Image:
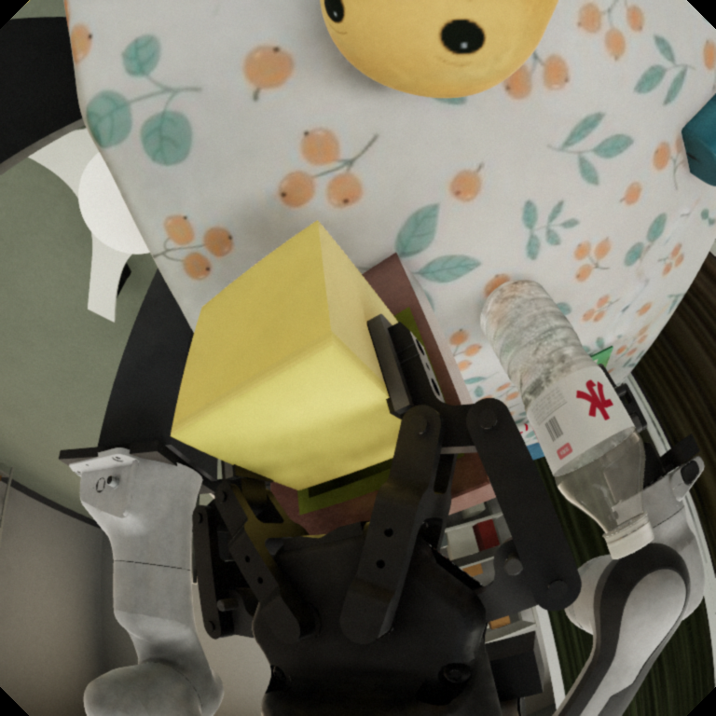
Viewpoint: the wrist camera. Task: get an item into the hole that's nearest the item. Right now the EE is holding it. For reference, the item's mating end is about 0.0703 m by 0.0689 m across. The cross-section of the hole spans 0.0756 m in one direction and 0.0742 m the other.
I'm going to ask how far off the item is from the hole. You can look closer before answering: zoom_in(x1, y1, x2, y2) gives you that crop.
zoom_in(140, 210, 560, 630)
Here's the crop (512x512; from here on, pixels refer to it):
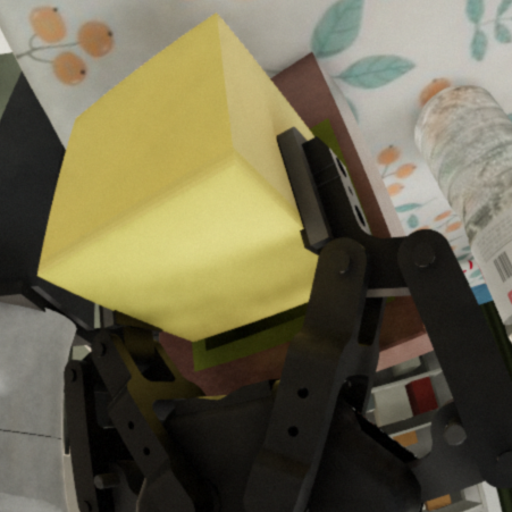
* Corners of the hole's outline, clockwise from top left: [192, 211], [317, 138], [368, 288], [206, 351]
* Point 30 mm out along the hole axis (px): [218, 216]

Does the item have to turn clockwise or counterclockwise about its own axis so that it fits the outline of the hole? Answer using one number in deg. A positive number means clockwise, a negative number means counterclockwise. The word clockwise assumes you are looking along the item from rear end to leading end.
0

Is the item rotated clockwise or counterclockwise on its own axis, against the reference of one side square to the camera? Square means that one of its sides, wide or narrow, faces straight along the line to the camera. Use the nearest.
Clockwise

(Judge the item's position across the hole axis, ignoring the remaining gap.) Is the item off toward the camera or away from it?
toward
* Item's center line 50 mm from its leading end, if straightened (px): [166, 181]
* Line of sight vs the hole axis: 41°
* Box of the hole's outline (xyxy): [192, 138, 368, 351]
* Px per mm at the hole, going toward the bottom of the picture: 2.3
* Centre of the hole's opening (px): [263, 243]
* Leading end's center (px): [257, 237]
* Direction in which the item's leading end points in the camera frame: [0.53, 0.51, 0.68]
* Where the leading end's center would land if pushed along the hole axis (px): [271, 246]
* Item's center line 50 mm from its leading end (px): [172, 171]

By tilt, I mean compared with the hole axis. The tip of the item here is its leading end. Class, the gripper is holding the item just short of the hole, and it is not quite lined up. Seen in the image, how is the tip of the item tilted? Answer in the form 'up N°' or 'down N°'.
down 4°

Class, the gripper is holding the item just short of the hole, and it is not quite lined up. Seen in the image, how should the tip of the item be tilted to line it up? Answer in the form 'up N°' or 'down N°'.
up 4°
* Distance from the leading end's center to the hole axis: 4.8 mm
